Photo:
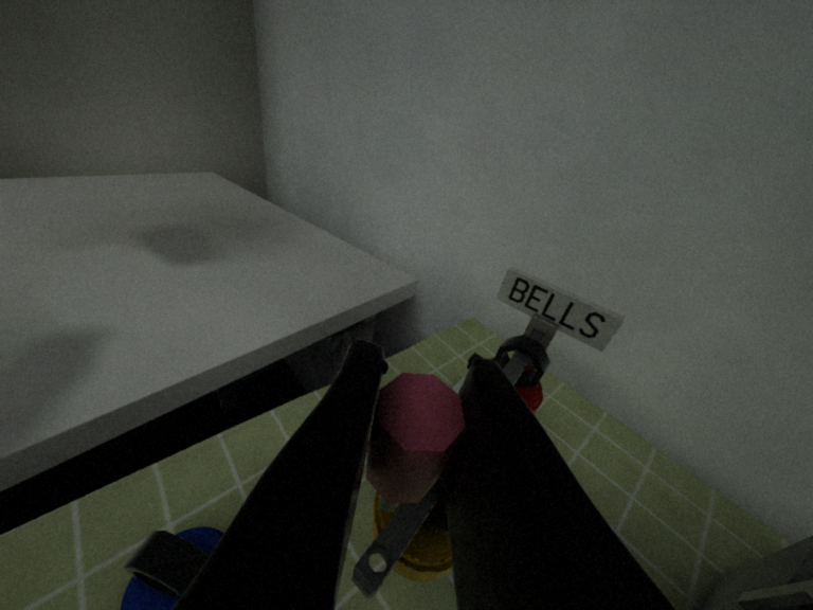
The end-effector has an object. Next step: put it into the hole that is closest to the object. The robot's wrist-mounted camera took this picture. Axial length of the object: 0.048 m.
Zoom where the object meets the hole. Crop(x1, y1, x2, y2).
crop(290, 400, 500, 610)
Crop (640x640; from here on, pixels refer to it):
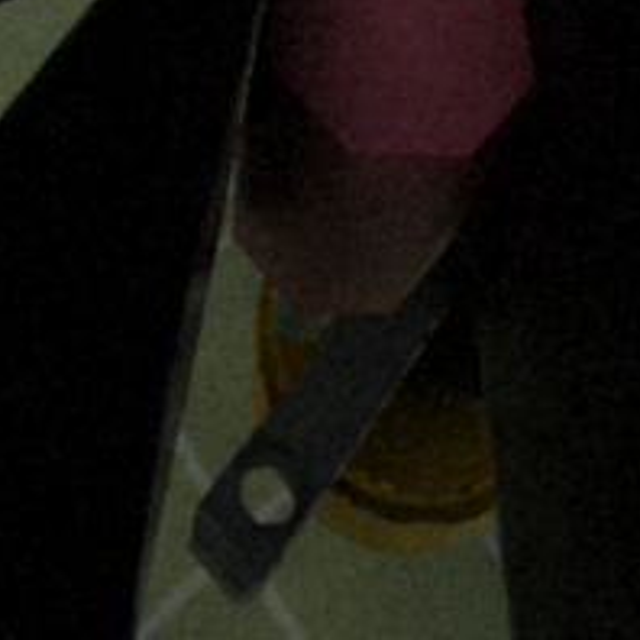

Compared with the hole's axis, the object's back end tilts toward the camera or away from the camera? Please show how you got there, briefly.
If it were straight, the object would be seen about 23° from end-on
It's seen about 19° from end-on
Its back end leans 23 - 19 = 4° toward the camera, so its leading end points away from the camera
So: Toward

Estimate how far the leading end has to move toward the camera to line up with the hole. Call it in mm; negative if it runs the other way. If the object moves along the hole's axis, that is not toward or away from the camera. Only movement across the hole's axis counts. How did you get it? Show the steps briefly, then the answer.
Leading end at (293, 327), hole at (271, 482)
Gap along the axis ≈ 28.8 mm
Pushed straight in, it lands at (255, 450)
Its miss has a component of 22.2 px away from the camera
Scale that way ≈ 11.62 px/mm
Offset = 22.2 / 11.62 = 1.9 mm
So: 1.9

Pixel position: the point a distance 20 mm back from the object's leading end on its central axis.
(327, 231)

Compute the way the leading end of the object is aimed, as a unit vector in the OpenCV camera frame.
[-0.17, 0.76, 0.63]

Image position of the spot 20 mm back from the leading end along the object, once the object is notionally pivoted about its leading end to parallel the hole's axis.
(329, 209)
